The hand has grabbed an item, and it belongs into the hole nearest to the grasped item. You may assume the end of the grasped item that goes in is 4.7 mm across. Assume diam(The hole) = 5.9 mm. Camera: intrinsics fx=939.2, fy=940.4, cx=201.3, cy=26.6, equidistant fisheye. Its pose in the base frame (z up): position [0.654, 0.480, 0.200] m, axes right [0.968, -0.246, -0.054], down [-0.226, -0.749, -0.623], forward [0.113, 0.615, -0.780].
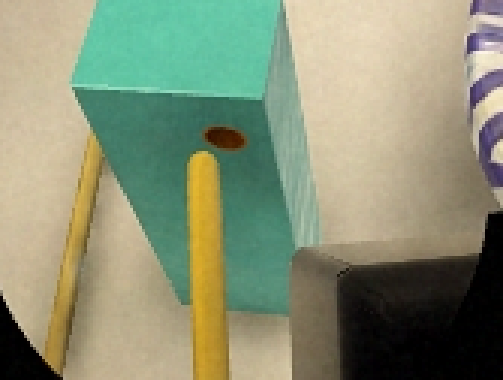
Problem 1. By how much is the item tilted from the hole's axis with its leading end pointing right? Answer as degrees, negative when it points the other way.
-13
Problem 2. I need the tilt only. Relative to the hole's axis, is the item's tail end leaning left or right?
Right
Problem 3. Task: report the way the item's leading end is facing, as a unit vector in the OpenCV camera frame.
[-0.03, -0.78, 0.62]
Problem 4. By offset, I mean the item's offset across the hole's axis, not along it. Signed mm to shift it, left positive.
-2.7 mm
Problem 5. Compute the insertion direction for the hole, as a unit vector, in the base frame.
[0.43, 0.90, 0.00]
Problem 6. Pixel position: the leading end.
[202, 157]
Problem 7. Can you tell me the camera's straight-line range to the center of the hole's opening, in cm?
14.7 cm
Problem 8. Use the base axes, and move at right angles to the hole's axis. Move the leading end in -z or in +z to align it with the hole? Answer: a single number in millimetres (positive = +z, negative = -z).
-4.5
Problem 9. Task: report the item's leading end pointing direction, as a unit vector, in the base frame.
[0.21, 0.98, 0.01]
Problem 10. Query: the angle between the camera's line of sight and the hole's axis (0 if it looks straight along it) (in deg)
59 degrees
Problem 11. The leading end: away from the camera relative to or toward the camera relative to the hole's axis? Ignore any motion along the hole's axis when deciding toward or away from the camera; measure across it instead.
Toward
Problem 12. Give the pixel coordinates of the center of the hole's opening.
[224, 138]
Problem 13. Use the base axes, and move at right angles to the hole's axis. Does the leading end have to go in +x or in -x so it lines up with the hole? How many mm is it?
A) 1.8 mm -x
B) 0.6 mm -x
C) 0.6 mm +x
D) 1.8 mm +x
D
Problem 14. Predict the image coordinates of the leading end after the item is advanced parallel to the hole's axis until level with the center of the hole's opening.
[210, 121]
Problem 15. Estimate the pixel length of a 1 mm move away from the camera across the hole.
3.3
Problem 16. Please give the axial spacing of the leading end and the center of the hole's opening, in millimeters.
6.5 mm
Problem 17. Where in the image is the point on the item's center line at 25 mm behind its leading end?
[209, 315]
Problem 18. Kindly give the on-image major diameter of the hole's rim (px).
38 px
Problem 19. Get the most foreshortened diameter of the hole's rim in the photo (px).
20 px
